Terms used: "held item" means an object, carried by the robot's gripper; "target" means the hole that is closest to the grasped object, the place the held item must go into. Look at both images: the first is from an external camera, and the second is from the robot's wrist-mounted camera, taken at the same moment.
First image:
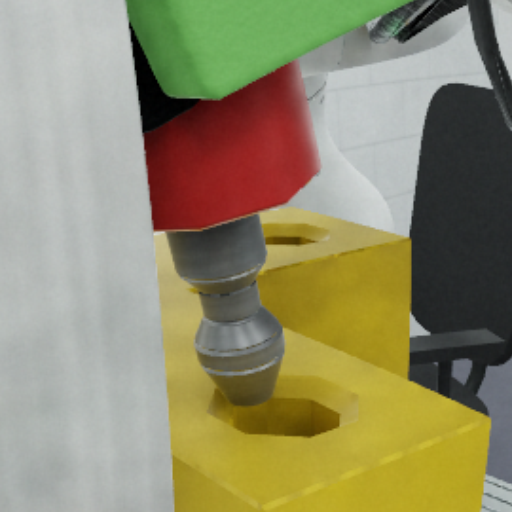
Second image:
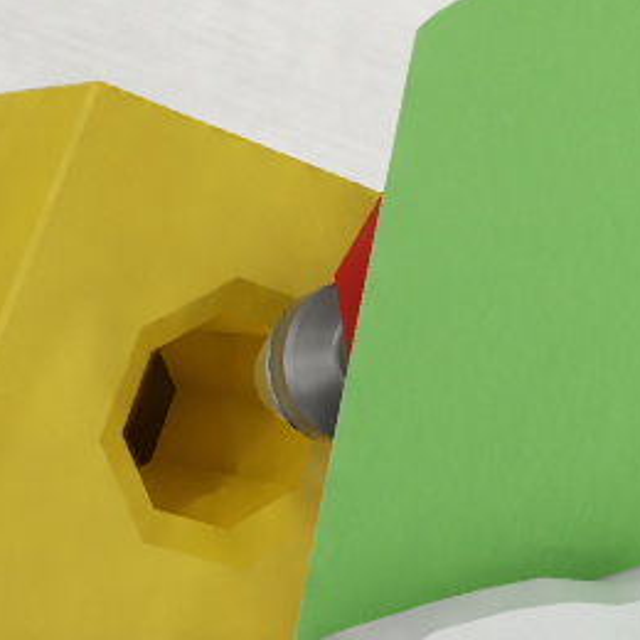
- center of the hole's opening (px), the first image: [284, 403]
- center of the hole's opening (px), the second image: [240, 422]
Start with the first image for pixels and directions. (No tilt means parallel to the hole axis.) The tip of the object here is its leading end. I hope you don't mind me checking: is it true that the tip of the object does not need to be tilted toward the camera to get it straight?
No
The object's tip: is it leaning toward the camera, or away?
away
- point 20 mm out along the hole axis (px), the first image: [274, 154]
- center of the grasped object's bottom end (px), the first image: [251, 397]
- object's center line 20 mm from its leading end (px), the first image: [194, 155]
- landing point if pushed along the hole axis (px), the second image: [280, 374]
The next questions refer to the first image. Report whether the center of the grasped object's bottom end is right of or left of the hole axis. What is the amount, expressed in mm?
left, 2.7 mm
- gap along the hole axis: 0.8 mm
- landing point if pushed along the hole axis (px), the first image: [251, 407]
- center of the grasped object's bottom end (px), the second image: [288, 374]
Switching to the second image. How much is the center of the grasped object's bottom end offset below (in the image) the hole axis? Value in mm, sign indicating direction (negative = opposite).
-2.3
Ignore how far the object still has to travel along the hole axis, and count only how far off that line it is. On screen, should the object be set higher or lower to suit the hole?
lower
